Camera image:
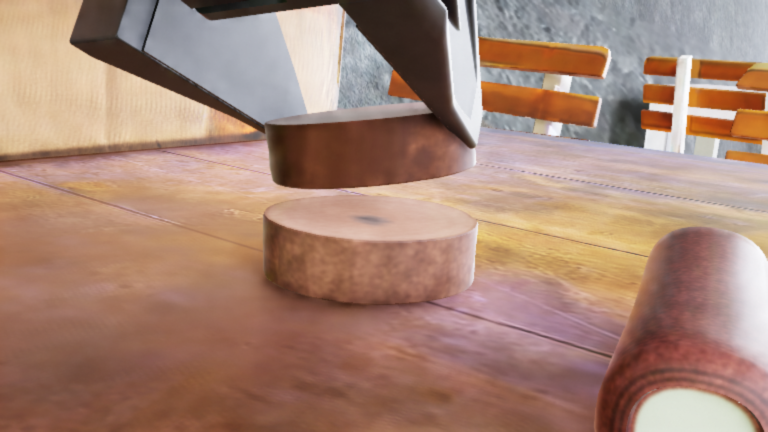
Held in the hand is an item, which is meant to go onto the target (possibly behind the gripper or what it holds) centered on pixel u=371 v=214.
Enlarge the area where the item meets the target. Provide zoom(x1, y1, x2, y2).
zoom(210, 0, 630, 420)
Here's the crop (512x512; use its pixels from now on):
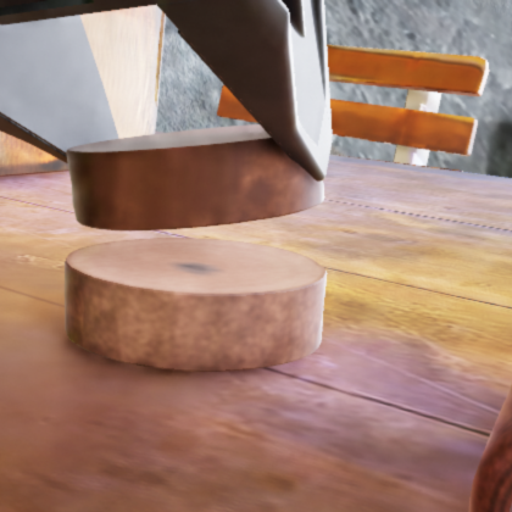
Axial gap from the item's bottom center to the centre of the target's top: 15 mm
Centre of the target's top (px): (197, 262)
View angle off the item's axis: 82°

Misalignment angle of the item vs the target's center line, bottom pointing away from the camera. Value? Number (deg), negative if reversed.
-1
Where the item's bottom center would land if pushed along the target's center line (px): (199, 261)

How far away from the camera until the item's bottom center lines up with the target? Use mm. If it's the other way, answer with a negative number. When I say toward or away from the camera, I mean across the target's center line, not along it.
-1
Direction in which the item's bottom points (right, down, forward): [0.09, 0.98, 0.20]
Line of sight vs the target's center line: 77°
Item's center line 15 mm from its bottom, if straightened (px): (205, 150)

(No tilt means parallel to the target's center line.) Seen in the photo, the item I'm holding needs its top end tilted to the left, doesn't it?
No
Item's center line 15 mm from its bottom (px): (197, 150)
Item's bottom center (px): (202, 207)
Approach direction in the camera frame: [-0.06, 0.97, 0.22]
